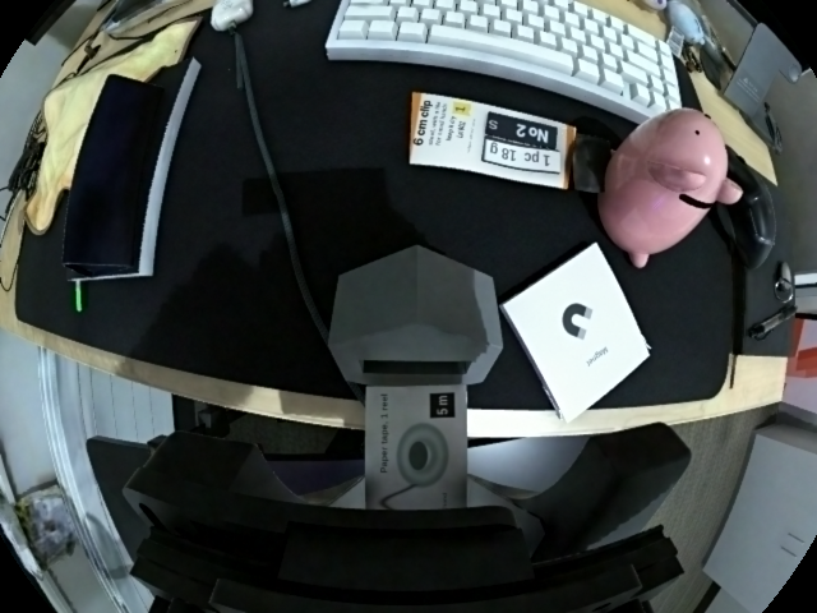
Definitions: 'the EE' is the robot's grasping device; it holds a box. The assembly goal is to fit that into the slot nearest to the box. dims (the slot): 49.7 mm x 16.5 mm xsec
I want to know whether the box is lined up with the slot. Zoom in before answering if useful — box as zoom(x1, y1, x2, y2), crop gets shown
zoom(290, 300, 540, 550)
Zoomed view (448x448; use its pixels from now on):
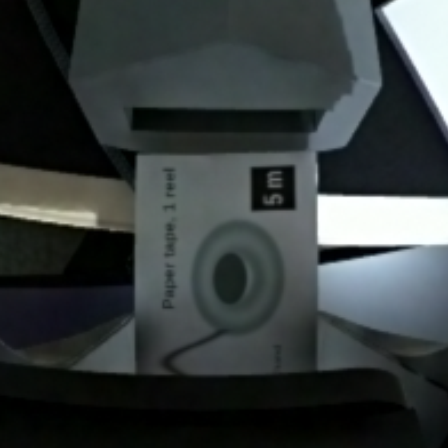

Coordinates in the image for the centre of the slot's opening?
x=224, y=121

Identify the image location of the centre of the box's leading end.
x=225, y=155

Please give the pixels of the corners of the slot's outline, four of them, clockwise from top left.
x=122, y=106, x=327, y=108, x=316, y=132, x=130, y=130

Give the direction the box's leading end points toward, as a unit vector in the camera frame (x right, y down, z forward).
[0.00, -0.94, 0.34]

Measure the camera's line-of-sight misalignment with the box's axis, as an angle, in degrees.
84°

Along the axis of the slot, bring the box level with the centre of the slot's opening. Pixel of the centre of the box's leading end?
x=225, y=145

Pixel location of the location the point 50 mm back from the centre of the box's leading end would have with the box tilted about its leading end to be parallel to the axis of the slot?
x=224, y=335

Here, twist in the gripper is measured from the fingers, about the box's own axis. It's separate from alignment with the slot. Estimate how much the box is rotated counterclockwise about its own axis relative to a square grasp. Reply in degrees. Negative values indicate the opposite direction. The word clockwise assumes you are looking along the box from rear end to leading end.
2

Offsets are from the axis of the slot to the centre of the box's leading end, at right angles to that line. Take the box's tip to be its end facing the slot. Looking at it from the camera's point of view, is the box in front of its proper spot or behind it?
behind

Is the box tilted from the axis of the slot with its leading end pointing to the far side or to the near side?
near side

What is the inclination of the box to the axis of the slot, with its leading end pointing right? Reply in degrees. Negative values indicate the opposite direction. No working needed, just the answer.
-1
